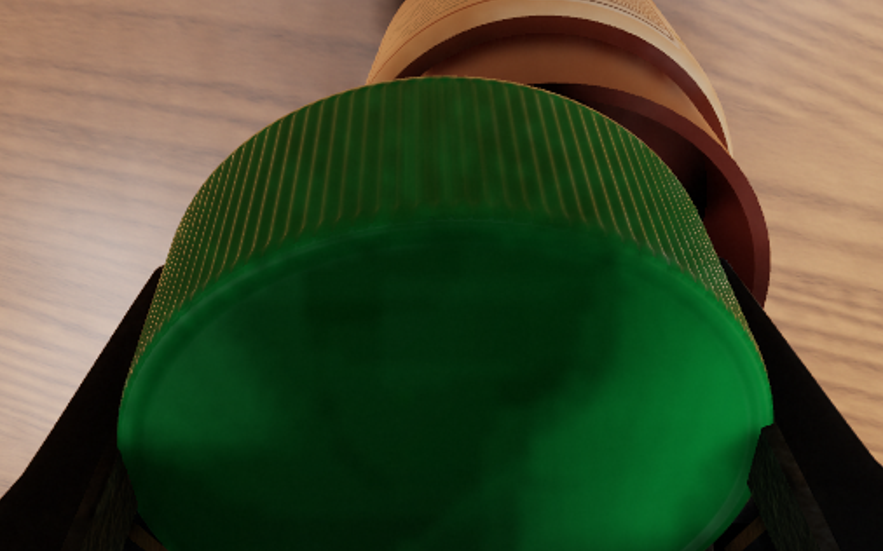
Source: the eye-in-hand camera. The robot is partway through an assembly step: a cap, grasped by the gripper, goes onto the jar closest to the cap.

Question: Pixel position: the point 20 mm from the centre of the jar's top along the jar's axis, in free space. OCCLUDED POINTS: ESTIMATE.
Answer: [557, 388]
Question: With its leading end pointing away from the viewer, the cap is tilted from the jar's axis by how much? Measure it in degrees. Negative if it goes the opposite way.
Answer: -7
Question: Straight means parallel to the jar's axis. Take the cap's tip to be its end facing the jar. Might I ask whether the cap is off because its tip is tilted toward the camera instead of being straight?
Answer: Yes
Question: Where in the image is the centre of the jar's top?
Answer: [546, 290]
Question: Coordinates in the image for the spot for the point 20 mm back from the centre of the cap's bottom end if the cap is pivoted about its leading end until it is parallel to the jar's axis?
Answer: [431, 428]
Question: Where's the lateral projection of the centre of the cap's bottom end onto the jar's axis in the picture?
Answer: [550, 324]
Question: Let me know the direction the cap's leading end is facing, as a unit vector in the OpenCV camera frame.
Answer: [-0.03, -0.59, 0.81]
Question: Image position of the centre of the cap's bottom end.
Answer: [440, 318]
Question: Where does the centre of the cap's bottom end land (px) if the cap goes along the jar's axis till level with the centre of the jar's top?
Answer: [443, 285]
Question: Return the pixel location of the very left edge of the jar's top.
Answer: [329, 293]
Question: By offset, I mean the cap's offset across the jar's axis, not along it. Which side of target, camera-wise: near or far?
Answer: Near.
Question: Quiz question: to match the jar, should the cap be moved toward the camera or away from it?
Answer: Away from it
